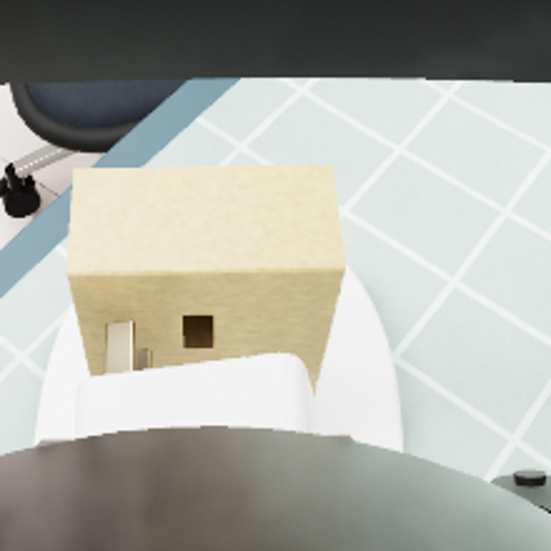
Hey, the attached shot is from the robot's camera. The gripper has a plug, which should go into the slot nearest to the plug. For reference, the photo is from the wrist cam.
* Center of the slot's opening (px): (198, 332)
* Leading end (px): (129, 337)
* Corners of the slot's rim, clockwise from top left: (182, 315), (215, 314), (214, 348), (183, 348)
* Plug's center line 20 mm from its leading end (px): (127, 421)
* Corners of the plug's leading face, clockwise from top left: (105, 322), (133, 318), (152, 350), (125, 354)
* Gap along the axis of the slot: 3.7 mm
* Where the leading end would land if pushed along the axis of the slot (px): (129, 322)
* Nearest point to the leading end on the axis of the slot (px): (199, 347)

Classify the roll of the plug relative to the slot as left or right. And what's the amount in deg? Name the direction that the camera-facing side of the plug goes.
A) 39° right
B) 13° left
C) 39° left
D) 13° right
B

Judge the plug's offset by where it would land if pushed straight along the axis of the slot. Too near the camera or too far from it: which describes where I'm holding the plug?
Too near the camera.

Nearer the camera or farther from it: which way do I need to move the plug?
Farther from it.

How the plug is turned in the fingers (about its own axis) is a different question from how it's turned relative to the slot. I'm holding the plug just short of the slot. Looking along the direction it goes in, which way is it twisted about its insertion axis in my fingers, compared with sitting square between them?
Counterclockwise
